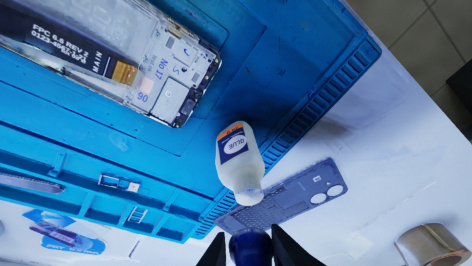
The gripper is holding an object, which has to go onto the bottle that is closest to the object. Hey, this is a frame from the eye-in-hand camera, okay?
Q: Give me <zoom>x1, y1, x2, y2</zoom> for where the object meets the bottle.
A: <zoom>190, 146, 310, 266</zoom>
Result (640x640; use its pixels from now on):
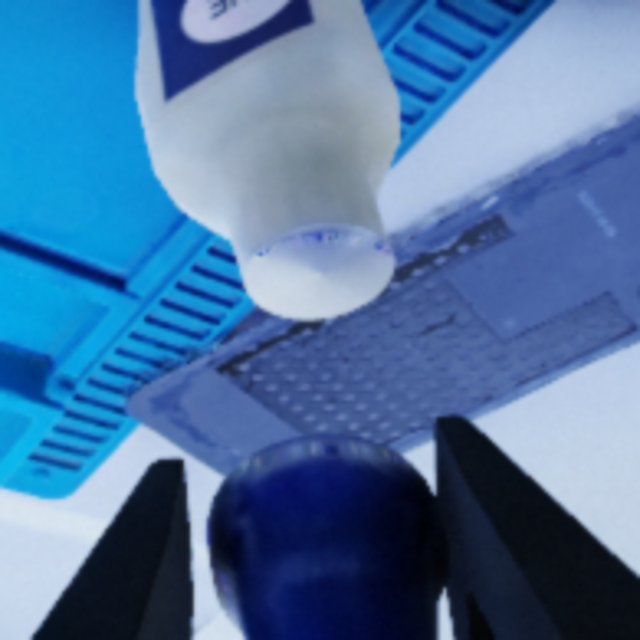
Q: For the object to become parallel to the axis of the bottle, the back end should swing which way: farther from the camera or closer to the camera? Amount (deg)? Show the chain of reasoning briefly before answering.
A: If it were straight, the object would be seen about 63° from end-on
It's seen about 45° from end-on
Its back end leans 63 - 45 = 18° closer to the camera, so its leading end points farther from the camera
Answer: 18 degrees farther
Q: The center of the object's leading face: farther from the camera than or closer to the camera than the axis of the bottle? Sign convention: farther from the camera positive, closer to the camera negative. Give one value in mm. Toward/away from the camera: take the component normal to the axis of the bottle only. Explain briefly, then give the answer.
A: Leading end at x=321, y=521, bottle at x=319, y=274
Gap along the axis ≈ 25.1 mm
Pushed straight on, it lands at x=287, y=307
Its miss has a component of 26.7 px farther from the camera
Scale that way ≈ 5.55 px/mm
Offset = 26.7 / 5.55 = 4.8 mm
Answer: +4.8
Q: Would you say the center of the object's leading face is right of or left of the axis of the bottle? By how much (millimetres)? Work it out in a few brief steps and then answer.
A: Leading end at x=321, y=521, bottle at x=319, y=274
Gap along the axis ≈ 25.1 mm
Pushed straight on, it lands at x=287, y=307
Its miss has a component of 36.5 px left
Scale that way ≈ 8.52 px/mm
Offset = 36.5 / 8.52 = 4.3 mm
Answer: 4.3 mm left
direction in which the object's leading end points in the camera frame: [-0.06, -0.25, 0.97]
